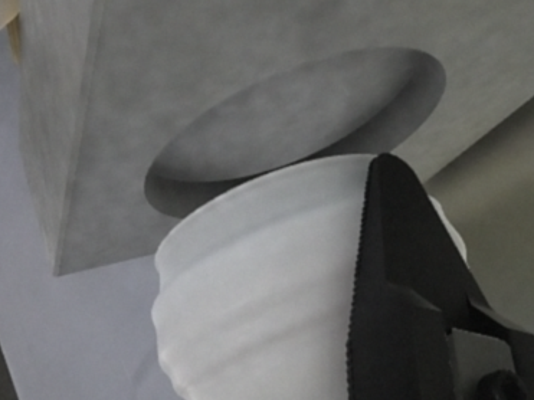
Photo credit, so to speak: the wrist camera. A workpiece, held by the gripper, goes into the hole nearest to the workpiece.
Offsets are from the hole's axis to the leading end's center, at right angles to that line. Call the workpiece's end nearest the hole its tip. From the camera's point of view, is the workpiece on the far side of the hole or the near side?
The far side
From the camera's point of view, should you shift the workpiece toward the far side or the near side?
The near side
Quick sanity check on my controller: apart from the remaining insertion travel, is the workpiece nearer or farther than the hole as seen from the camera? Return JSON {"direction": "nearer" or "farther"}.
{"direction": "farther"}
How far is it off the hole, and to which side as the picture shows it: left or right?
9.0 mm to the left
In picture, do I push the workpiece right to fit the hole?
Yes
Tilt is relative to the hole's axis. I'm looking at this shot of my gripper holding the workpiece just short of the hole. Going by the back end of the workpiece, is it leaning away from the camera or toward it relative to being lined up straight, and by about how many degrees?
Toward the camera, 4°
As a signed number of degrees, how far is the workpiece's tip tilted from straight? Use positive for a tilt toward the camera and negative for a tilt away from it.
-4°
